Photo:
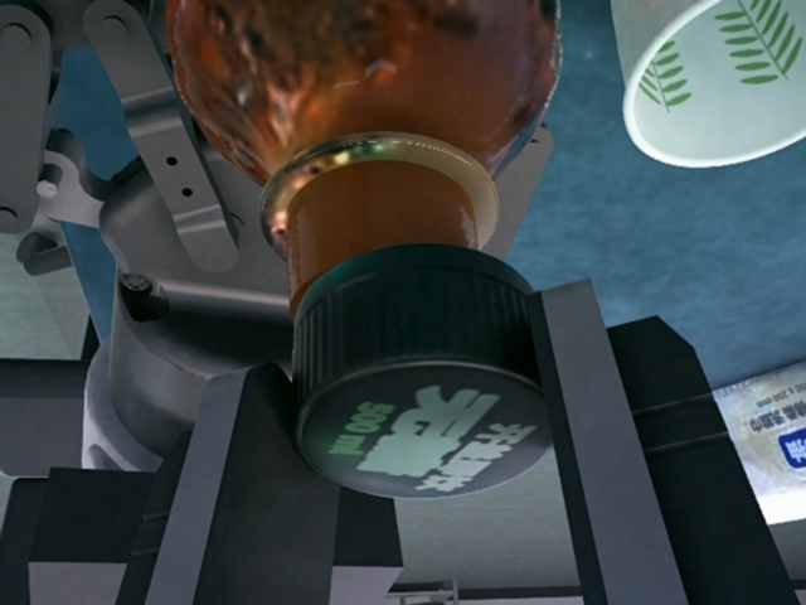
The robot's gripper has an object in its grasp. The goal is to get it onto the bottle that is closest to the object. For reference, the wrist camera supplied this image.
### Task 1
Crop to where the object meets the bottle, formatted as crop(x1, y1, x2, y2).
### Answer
crop(280, 0, 760, 480)
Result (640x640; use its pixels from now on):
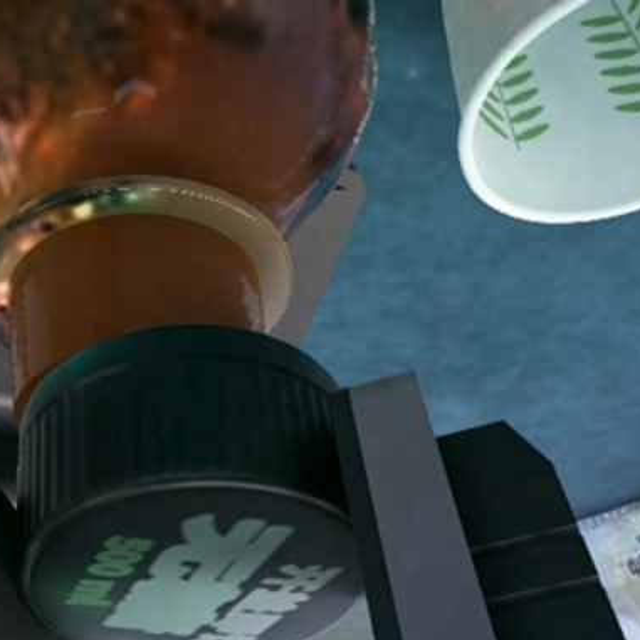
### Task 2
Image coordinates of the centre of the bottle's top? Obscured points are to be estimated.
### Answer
(144, 416)
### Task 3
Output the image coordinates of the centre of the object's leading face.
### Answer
(185, 439)
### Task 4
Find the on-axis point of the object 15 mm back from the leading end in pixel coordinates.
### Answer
(193, 578)
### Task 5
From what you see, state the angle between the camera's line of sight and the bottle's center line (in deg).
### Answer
59.6°
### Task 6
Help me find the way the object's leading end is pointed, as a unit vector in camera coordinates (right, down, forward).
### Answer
[-0.03, -0.75, 0.66]
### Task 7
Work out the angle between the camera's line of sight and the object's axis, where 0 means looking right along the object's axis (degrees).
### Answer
50.9°
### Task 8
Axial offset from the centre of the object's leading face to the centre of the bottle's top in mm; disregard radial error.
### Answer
3.0 mm
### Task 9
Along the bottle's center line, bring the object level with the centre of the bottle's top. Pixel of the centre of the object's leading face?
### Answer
(183, 411)
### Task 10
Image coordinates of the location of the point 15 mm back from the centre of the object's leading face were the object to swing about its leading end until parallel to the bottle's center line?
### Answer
(197, 591)
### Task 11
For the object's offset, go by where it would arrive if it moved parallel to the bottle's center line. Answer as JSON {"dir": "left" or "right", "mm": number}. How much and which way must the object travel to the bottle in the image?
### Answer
{"dir": "left", "mm": 3.7}
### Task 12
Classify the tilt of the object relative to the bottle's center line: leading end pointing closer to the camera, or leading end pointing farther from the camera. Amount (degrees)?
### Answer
Farther, 10.2°
